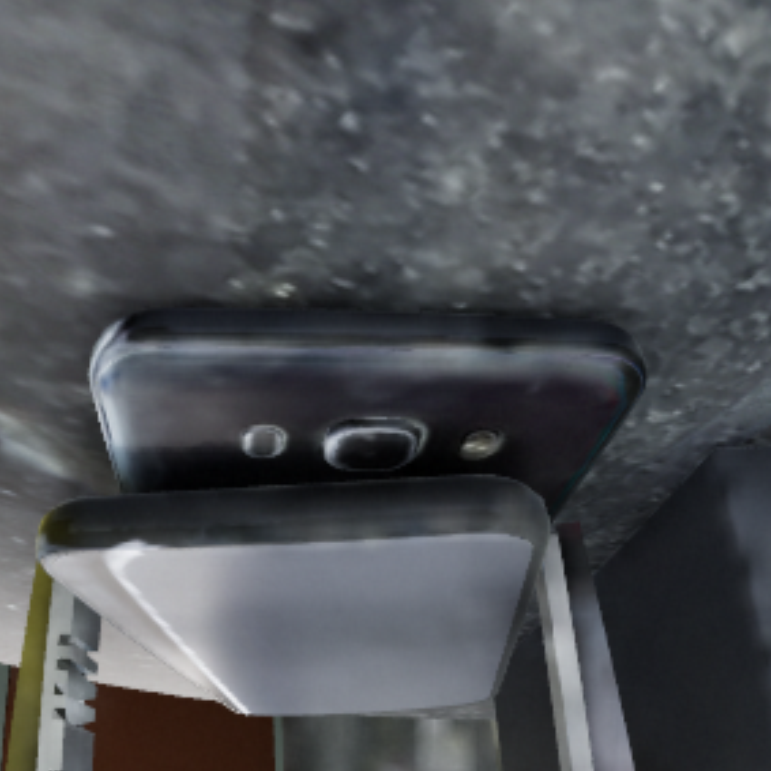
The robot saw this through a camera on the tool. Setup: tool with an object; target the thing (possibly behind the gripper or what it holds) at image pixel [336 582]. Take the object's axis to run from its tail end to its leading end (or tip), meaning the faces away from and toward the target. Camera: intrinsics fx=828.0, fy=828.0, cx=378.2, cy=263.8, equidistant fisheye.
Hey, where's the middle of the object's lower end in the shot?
[334, 620]
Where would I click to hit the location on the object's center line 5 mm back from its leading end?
[335, 643]
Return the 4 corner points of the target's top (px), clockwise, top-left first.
[92, 360], [659, 371], [441, 666], [182, 669]
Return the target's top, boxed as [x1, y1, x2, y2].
[92, 360, 659, 669]
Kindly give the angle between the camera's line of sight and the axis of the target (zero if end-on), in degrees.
70.2 degrees
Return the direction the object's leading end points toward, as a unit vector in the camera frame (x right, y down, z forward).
[-0.05, -0.77, 0.64]
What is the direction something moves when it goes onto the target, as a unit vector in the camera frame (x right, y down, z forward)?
[-0.07, -0.74, 0.66]
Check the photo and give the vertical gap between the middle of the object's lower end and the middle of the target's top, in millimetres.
4.0 mm
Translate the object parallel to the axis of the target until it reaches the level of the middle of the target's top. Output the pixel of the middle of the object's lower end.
[333, 602]
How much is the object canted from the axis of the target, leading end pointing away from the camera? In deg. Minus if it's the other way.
-1.8
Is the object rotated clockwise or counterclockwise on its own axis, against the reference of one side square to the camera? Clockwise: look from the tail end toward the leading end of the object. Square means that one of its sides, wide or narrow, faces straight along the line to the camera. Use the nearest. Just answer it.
counterclockwise
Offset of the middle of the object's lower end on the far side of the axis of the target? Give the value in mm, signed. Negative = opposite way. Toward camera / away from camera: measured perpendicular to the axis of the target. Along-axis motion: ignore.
12.6
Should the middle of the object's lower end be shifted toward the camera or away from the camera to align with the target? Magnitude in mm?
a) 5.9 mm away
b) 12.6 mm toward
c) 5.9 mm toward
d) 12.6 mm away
b
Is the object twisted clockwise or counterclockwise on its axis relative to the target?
counterclockwise
